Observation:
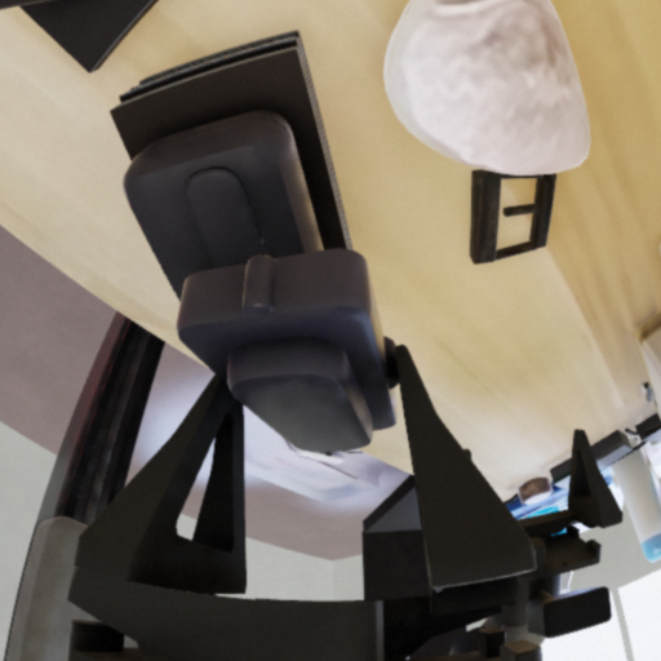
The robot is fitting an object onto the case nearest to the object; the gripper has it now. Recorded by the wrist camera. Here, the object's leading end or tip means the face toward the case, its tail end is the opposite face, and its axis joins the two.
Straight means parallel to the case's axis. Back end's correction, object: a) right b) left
b

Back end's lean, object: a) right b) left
a

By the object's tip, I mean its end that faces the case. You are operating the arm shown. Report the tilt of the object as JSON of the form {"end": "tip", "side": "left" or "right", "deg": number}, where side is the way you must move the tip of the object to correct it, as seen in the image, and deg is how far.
{"end": "tip", "side": "right", "deg": 2}

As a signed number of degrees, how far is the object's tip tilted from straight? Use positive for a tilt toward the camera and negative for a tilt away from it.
+15°

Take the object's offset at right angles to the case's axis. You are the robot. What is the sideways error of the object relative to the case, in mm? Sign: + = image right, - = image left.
+27.3 mm

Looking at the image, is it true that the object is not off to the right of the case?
No

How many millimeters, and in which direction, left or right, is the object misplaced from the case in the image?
27.3 mm, right
